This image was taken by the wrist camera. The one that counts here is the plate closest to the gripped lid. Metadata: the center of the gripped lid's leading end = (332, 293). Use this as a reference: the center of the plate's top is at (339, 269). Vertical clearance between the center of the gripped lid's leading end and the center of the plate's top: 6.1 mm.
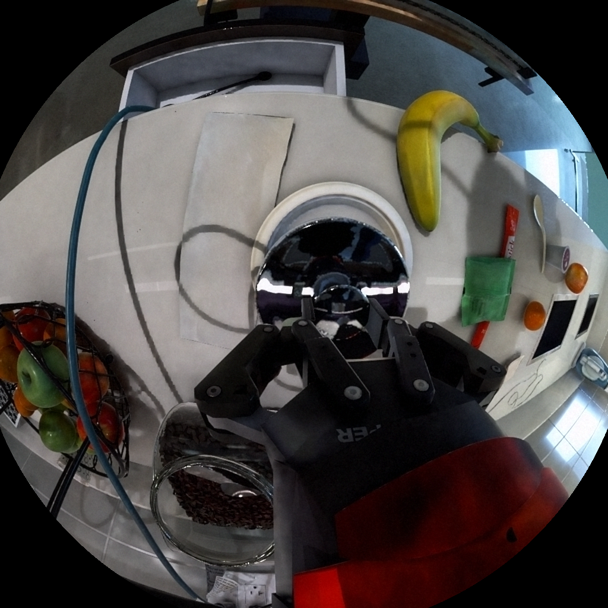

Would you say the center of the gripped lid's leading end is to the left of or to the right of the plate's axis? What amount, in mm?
Left, 6.9 mm
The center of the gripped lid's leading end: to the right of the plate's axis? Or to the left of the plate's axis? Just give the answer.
Left
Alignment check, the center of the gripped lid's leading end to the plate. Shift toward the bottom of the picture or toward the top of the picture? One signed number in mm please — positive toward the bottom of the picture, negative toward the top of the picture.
-19.8
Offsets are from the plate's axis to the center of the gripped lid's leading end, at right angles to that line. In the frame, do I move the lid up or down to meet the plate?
up
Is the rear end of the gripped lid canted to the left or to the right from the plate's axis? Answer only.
Left
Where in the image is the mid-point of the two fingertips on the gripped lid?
(338, 309)
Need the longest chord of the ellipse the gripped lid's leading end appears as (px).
146 px
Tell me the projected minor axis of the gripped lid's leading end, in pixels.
136 px
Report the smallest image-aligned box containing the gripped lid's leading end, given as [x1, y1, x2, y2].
[257, 217, 402, 355]
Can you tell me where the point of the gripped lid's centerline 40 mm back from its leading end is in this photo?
(340, 312)
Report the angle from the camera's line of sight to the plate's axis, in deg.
20.3°
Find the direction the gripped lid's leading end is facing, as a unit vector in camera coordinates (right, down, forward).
[-0.02, -0.39, 0.92]
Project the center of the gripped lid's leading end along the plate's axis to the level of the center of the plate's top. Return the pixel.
(331, 291)
